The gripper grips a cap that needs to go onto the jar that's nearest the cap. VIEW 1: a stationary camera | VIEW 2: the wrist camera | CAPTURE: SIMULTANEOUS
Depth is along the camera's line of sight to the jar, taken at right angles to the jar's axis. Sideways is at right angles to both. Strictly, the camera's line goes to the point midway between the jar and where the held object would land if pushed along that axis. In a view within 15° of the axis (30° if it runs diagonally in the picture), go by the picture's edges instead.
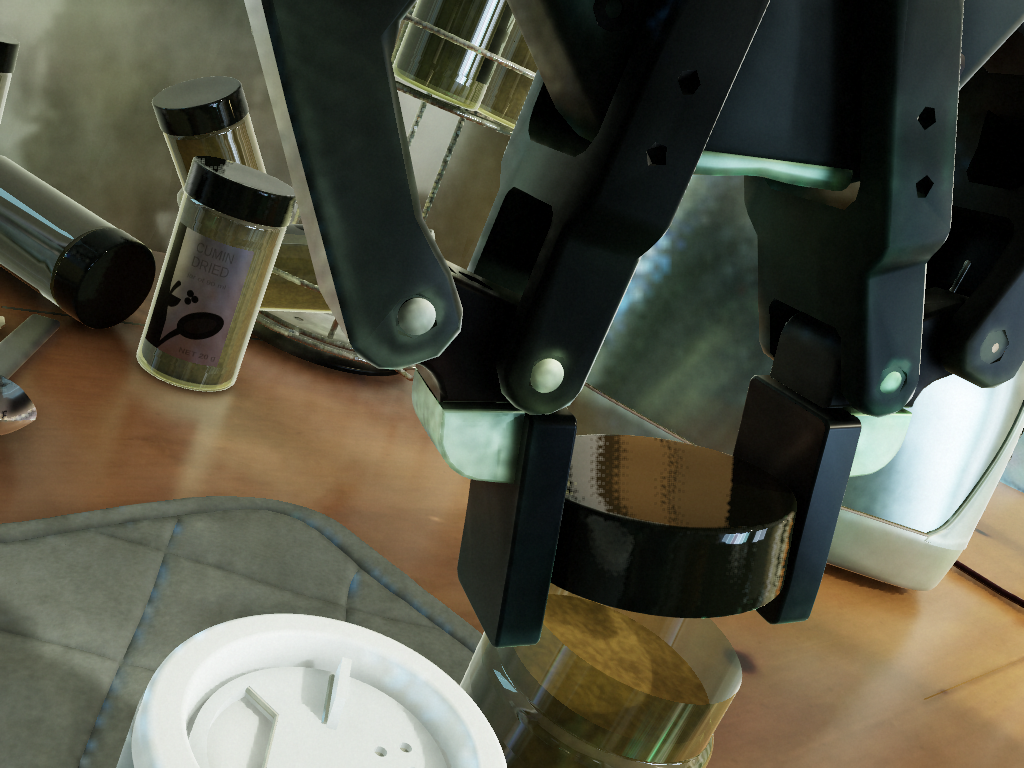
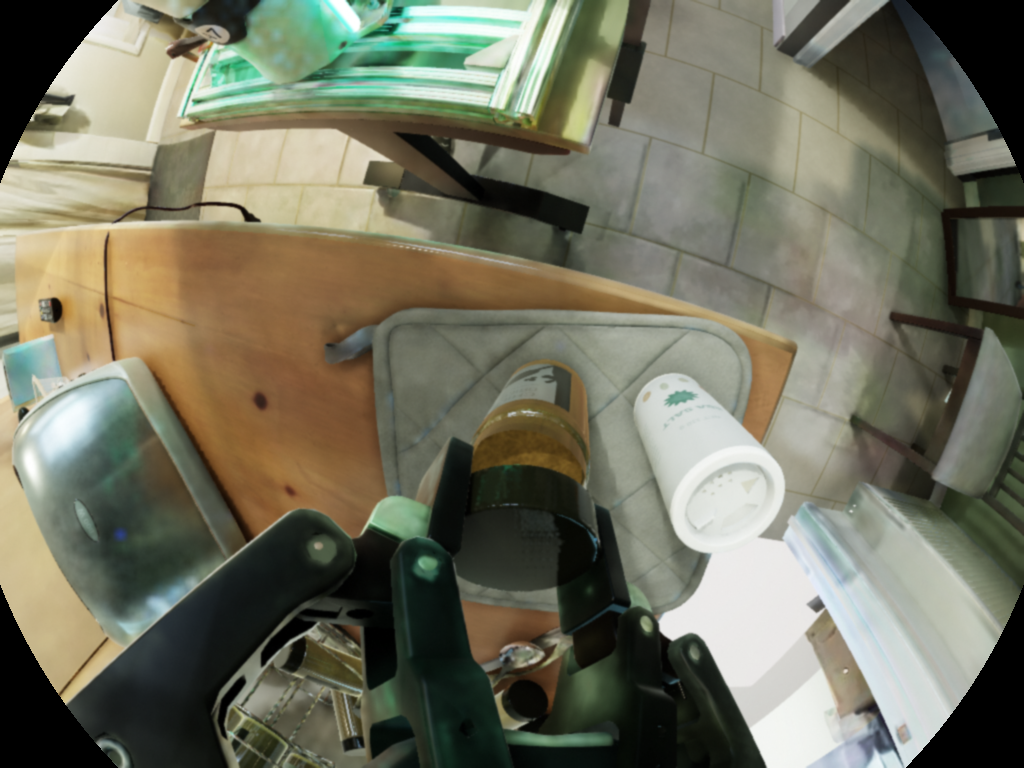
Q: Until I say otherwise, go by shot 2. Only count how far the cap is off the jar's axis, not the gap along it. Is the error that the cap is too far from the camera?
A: Yes
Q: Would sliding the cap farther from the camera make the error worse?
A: Yes
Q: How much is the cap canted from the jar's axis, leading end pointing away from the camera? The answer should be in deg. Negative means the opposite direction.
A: -14
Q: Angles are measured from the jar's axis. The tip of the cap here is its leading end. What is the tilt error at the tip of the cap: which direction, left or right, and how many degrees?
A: Left, 10°
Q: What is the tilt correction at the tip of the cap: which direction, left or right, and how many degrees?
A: Right, 10°
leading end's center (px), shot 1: (646, 553)
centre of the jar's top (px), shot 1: (610, 662)
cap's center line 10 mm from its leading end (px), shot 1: (654, 496)
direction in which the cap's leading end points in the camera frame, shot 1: [-0.10, 0.97, 0.24]
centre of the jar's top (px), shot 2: (525, 474)
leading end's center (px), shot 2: (518, 517)
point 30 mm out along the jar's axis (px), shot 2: (510, 529)
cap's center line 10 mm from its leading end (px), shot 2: (517, 546)
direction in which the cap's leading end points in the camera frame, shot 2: [0.04, -0.53, 0.85]
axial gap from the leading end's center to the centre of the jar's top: 20.6 mm
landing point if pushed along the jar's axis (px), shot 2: (527, 481)
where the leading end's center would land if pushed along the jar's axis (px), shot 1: (595, 653)
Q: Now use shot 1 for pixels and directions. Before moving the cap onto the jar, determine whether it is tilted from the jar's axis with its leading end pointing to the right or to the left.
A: right
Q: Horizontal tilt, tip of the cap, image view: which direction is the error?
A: Right
